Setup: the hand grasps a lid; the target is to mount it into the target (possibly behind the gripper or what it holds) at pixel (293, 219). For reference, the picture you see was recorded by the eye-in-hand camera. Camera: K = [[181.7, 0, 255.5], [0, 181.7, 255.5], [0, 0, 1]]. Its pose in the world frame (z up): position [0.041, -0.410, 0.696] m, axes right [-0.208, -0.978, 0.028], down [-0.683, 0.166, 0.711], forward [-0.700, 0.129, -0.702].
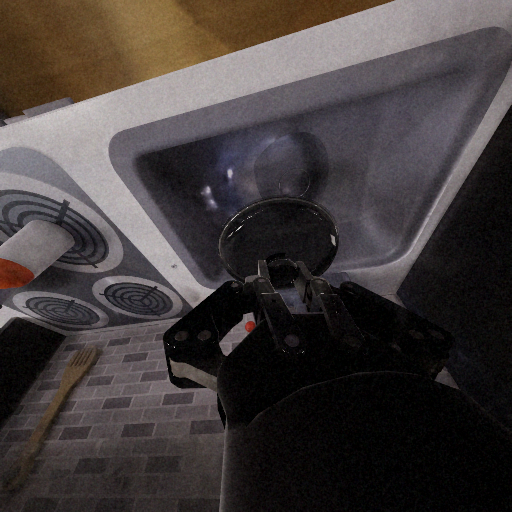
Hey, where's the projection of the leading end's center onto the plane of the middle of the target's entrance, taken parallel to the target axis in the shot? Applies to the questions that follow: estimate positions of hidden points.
(276,243)

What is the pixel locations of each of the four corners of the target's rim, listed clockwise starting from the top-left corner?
(127,157), (489,61), (395,256), (211,284)

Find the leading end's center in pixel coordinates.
(277,248)

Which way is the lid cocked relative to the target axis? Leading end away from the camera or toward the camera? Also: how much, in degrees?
Toward, 0.2°

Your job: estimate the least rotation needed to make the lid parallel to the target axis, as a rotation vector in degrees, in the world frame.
[0, 0, 0]

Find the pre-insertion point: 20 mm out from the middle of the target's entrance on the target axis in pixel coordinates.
(297,232)

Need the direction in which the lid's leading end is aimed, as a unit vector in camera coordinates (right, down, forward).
[-0.03, -0.71, 0.70]

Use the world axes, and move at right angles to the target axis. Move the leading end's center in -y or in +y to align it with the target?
-y

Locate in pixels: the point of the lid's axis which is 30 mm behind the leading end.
(281,271)

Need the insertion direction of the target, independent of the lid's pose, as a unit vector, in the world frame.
[0.00, 0.00, -1.00]

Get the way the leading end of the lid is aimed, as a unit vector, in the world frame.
[0.00, 0.00, -1.00]

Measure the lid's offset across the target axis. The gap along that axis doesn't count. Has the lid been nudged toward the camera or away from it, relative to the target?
Away from it

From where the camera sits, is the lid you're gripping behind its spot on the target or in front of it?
Behind

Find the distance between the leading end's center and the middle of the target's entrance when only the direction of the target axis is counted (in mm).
9.0 mm

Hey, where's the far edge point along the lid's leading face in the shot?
(286,282)

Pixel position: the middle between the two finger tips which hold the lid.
(278,270)
